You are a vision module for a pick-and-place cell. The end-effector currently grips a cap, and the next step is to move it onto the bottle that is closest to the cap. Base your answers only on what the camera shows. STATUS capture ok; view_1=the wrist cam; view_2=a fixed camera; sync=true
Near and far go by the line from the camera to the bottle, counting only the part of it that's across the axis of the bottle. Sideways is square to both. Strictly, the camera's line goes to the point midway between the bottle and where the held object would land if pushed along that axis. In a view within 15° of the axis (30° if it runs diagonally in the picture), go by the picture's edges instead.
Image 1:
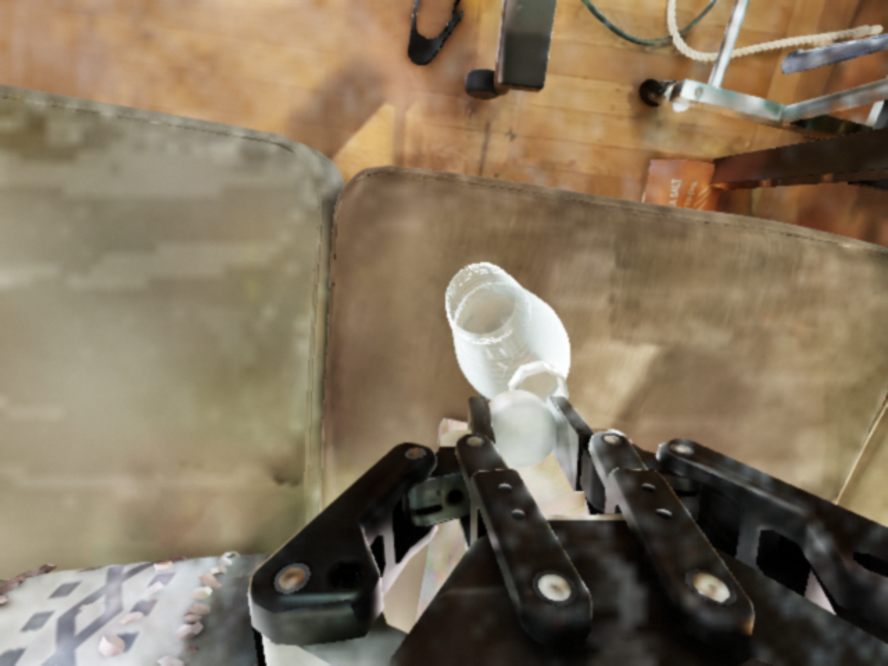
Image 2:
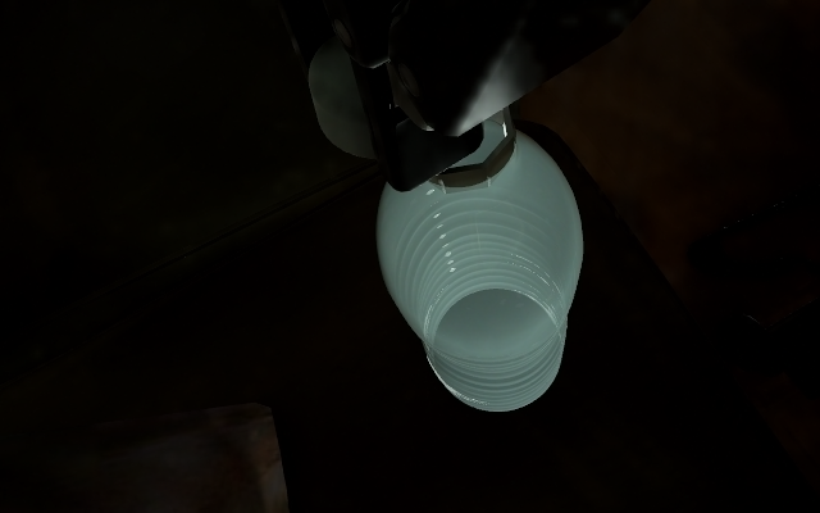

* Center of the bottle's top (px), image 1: (540, 394)
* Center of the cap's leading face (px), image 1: (515, 423)
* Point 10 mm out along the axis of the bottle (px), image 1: (547, 405)
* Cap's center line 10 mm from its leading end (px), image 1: (520, 433)
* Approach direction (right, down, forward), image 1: [-0.04, -0.30, 0.95]
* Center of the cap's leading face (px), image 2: (385, 106)
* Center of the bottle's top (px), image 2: (457, 126)
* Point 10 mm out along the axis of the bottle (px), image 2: (452, 97)
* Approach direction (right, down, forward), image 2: [0.18, 0.40, 0.90]
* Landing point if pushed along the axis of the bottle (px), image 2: (389, 120)
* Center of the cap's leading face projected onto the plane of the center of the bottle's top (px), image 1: (513, 417)

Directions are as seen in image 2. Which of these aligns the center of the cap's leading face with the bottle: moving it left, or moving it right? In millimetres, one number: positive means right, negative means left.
+14.2

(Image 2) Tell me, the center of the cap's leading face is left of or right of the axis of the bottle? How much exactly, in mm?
14.2 mm left

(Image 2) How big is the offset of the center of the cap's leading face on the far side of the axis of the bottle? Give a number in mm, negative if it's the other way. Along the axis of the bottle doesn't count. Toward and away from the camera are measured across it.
+6.5

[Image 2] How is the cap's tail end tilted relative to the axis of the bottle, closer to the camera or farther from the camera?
Farther

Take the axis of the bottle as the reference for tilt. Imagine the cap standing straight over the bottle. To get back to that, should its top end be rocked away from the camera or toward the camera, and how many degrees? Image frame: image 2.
Toward the camera, 4.8 degrees.
